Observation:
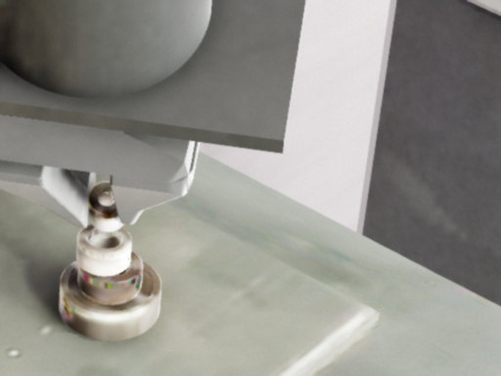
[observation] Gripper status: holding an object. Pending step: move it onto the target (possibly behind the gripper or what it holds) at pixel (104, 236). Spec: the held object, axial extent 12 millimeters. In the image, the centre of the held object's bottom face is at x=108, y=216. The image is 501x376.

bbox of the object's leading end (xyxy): [89, 199, 127, 233]
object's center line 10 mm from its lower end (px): x=107, y=199
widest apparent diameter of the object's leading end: 39 px
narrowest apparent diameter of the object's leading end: 34 px
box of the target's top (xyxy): [77, 220, 131, 253]
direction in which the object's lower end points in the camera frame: [-0.03, 0.49, 0.87]
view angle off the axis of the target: 54°
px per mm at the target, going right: 3.4
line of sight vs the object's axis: 29°
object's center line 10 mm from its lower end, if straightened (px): x=110, y=188
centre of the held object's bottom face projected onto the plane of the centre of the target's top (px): x=107, y=227
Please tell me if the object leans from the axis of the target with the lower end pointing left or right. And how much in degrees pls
3° right
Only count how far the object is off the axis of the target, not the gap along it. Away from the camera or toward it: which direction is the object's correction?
Toward the camera.
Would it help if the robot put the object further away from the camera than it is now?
No
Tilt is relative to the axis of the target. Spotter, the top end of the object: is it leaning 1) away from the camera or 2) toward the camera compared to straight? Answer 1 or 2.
2
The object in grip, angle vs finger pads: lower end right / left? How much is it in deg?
0°
